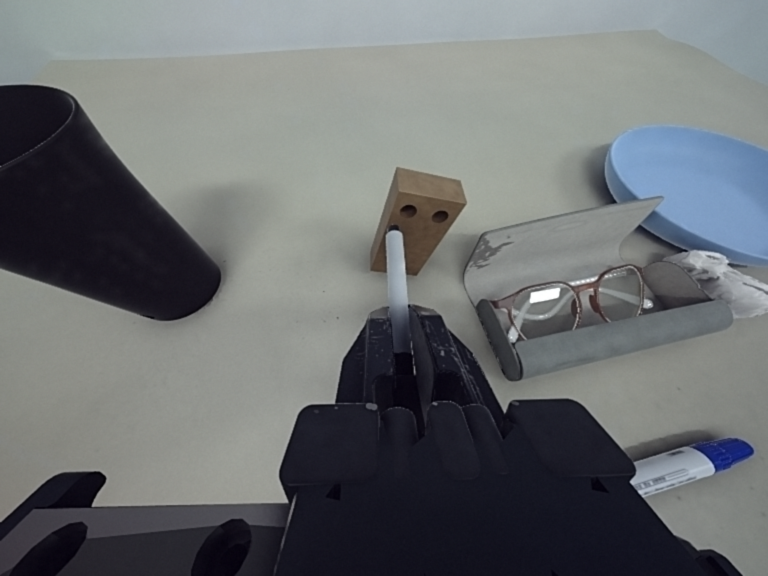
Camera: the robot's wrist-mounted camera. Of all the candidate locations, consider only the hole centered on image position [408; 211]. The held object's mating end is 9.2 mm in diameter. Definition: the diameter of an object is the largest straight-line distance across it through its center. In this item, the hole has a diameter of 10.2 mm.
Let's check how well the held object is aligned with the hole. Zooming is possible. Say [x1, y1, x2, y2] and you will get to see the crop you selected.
[330, 190, 440, 300]
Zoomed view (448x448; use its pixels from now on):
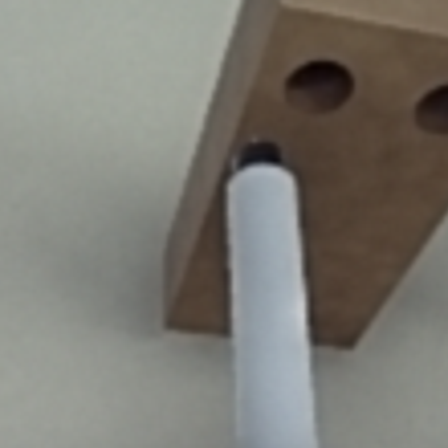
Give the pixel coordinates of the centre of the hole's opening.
(318, 88)
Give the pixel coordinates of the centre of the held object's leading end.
(259, 156)
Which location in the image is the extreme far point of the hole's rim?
(320, 114)
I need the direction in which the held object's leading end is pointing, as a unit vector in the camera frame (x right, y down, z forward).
[-0.03, -0.88, 0.48]
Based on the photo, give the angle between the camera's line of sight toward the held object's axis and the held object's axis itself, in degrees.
47 deg
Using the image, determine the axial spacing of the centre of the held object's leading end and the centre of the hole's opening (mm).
10 mm
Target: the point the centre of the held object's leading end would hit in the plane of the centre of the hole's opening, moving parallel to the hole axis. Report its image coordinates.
(255, 107)
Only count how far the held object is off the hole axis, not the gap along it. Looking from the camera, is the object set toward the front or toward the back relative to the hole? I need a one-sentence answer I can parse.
It is set toward the back.
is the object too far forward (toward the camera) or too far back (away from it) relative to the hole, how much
too far back, 2 mm
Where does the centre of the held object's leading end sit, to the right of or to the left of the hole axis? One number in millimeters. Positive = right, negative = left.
-9
